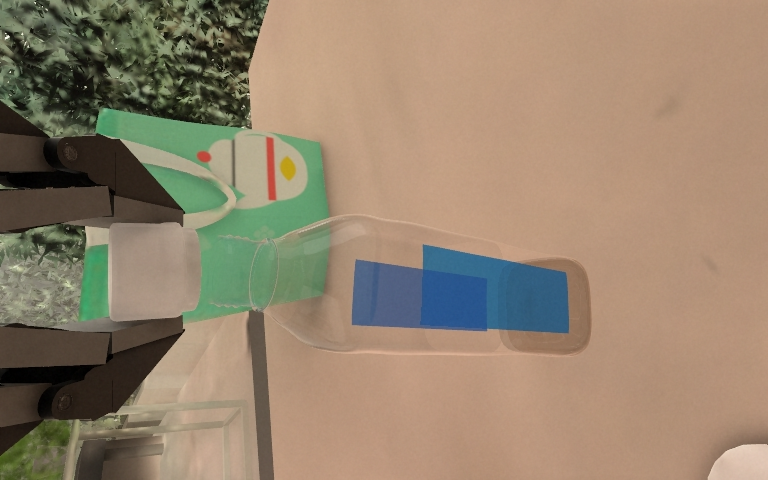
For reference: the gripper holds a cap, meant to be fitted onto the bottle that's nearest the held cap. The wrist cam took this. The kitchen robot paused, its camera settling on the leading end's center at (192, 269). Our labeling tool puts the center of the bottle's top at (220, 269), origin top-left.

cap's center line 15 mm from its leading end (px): (143, 270)
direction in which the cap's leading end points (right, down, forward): [0.82, 0.00, 0.57]
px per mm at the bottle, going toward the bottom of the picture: 2.7
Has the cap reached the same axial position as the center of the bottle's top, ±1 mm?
no
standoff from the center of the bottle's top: 9.9 mm
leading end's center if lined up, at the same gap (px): (191, 266)
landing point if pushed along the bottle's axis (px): (221, 272)
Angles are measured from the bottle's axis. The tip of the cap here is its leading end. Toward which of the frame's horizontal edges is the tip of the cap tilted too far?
Toward the top edge
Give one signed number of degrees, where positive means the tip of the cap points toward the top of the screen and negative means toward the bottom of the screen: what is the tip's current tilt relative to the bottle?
9
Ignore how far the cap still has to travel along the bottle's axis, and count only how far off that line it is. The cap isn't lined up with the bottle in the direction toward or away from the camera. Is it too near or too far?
Too near
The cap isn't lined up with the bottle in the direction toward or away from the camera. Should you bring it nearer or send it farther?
Farther
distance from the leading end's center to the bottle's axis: 2.8 mm
